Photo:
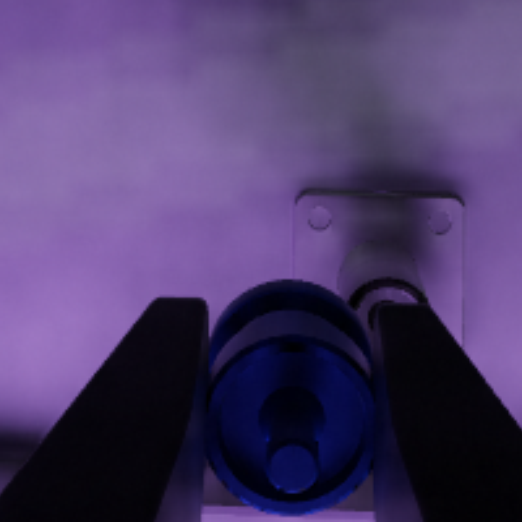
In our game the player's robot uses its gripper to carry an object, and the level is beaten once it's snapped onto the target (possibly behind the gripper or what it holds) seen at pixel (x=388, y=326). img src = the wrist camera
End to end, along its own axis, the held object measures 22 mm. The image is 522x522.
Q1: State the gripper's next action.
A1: Move the object 9.0 mm right and 1.5 mm to the near side. Then push it straight on.
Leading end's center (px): (289, 360)
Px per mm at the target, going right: 11.1
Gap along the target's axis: 2.8 mm
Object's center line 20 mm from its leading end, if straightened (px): (284, 455)
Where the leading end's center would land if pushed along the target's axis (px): (289, 349)
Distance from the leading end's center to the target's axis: 9.1 mm
